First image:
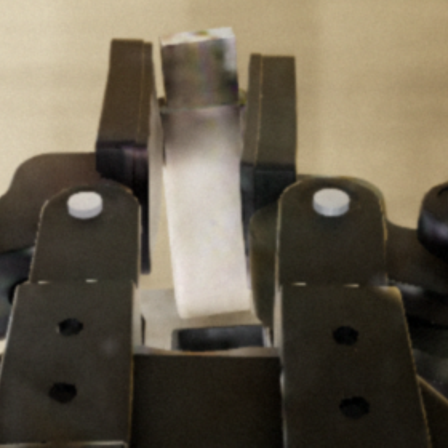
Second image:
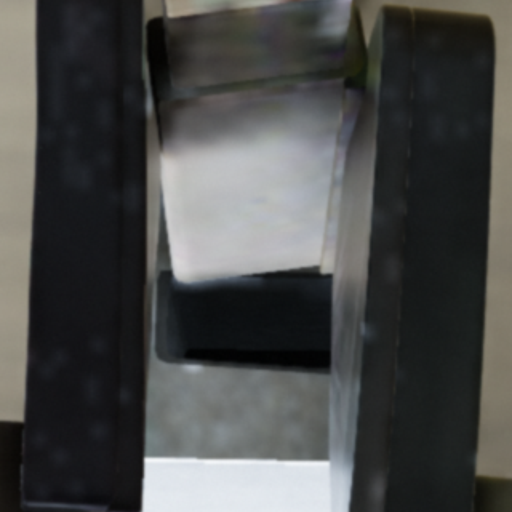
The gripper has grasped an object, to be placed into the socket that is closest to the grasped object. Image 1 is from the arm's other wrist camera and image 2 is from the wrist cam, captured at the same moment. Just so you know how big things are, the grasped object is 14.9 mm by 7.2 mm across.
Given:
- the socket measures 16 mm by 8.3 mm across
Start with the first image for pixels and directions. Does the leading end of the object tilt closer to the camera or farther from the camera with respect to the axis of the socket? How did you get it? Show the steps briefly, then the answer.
If it were straight, the object would be seen about 51° from end-on
It's seen about 53° from end-on
Its back end leans 53 - 51 = 2° farther from the camera, so its leading end points closer to the camera
Final answer: Closer
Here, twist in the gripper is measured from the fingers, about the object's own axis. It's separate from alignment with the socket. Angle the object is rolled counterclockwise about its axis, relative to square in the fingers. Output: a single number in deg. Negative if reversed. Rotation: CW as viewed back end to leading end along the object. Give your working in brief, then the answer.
Across its leading end, its midline runs from (177, 312) to (258, 301)
Square in the fingers, that would run from (177, 308) to (258, 305)
So it's rolled about 9° counterclockwise
Final answer: +9
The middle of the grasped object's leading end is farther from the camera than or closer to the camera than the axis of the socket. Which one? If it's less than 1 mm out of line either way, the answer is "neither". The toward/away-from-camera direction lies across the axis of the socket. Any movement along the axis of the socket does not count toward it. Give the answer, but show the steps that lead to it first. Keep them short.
The first image: leading end at (218, 307), socket at (221, 343)
The second image: leading end at (253, 245), socket at (256, 322)
Let g be the gap along the axis, d the offset away from the first image's camera, and s the offset to the right in the first image
s ≈ 0.1 mm
In the first image it looks 6.5 mm out along the axis: 0.75 g + 0.66 d = 6.5
In the second image it looks 6.8 mm out along the axis: 0.24 g + 0.97 d - 0.02 s = 6.8
Solving: g = 3.2 mm, d = 6.2 mm
Final answer: Farther
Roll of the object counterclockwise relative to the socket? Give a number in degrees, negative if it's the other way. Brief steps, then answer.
Across its leading end, its midline runs from (177, 312) to (258, 301)
Matched to the socket, that would run from (177, 308) to (258, 305)
So it's rolled about 9° counterclockwise
Final answer: +9
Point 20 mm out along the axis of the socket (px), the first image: (211, 253)
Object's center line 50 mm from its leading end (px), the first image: (199, 55)
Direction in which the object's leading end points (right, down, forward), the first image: [0.07, 0.87, 0.49]
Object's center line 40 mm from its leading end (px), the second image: (257, 63)
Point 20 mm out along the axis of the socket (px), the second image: (252, 261)
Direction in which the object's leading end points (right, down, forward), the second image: [0.02, 0.32, 0.95]
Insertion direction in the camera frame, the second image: [0.05, 0.29, 0.96]
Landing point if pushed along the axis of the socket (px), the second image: (254, 255)
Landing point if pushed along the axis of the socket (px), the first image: (219, 320)
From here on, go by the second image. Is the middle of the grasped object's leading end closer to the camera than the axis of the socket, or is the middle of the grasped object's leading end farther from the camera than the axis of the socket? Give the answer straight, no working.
Farther
